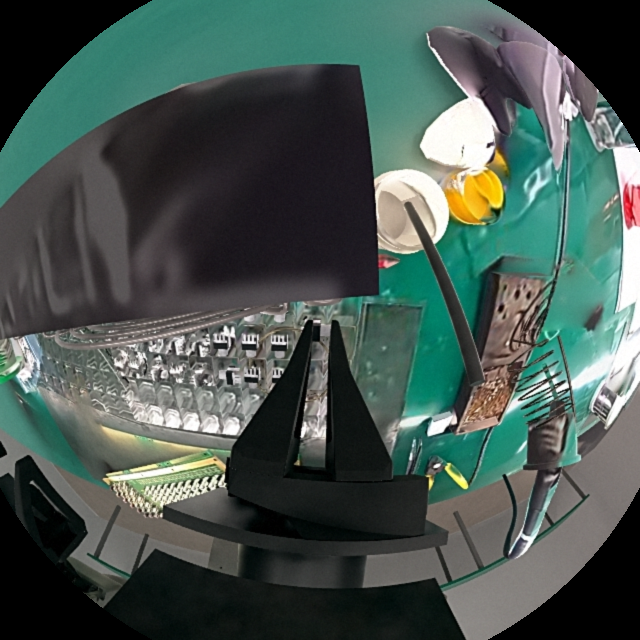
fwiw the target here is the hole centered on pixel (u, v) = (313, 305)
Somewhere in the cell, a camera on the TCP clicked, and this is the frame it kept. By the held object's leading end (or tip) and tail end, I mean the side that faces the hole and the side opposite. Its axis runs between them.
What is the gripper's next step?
Tilt the held object's tail end 6° right and 4° toward the camera, pivoting on its leading end. Move the held object 8.6 mm toward the camera. Then slide it straight in.

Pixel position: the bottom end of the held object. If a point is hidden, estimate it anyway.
(316, 326)

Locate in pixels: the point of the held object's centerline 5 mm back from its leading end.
(316, 330)

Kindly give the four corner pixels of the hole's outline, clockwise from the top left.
(299, 286), (330, 288), (327, 324), (297, 323)

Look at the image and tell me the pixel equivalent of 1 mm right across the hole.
1.7

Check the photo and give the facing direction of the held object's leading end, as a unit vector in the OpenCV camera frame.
[0.03, -0.41, 0.91]

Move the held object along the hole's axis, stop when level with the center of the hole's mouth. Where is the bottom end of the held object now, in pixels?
(315, 319)

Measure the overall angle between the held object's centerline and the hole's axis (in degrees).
8
